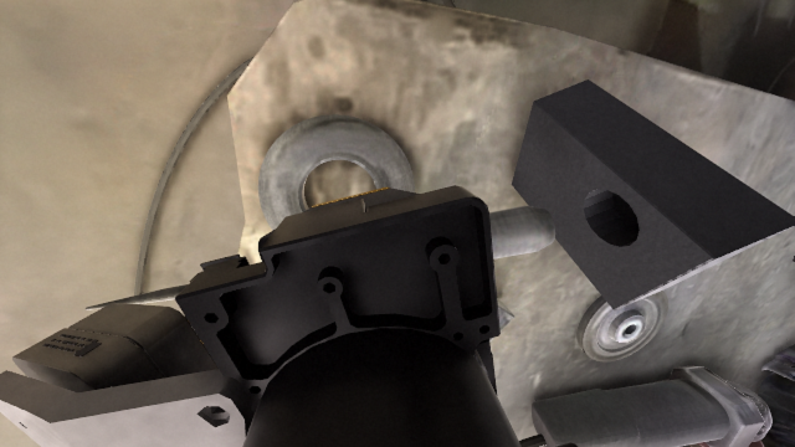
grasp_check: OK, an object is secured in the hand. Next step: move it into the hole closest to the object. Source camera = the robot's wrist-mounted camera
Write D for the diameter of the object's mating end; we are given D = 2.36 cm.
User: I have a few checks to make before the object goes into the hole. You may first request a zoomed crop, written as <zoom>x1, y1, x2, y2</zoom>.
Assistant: <zoom>480, 110, 680, 310</zoom>
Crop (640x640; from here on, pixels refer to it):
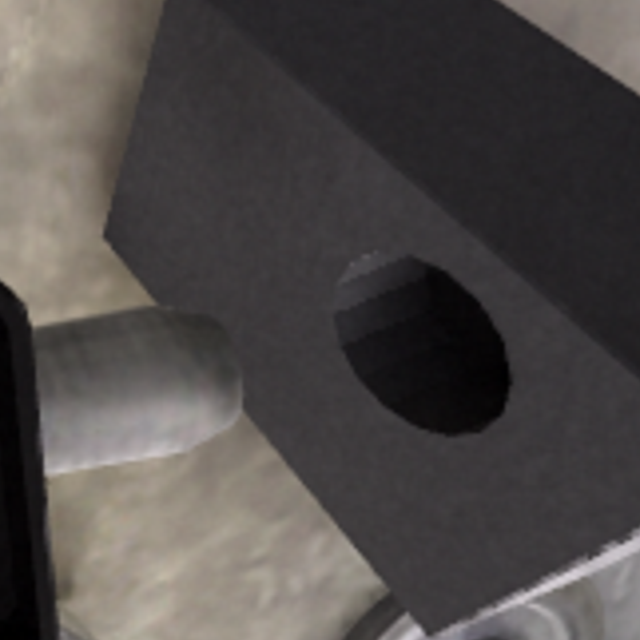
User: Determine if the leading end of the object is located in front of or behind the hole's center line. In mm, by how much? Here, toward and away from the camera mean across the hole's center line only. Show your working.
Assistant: Leading end at (214,369), hole at (412,344)
Gap along the axis ≈ 24.2 mm
Pushed straight in, it lands at (353,311)
Its miss has a component of 33.0 px away from the viewer
Scale that way ≈ 4.68 px/mm
Offset = 33.0 / 4.68 = 7.1 mm
Answer: behind, 7.1 mm
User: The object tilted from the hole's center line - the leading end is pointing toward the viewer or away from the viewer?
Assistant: toward
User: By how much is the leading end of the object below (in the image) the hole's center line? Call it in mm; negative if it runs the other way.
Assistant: -7.8
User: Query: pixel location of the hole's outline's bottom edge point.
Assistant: (470,435)
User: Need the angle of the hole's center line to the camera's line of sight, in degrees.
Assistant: 53 degrees
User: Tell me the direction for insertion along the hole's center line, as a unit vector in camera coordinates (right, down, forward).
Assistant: [0.93, -0.38, 0.03]
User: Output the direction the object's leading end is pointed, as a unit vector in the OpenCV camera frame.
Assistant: [0.98, -0.19, -0.11]
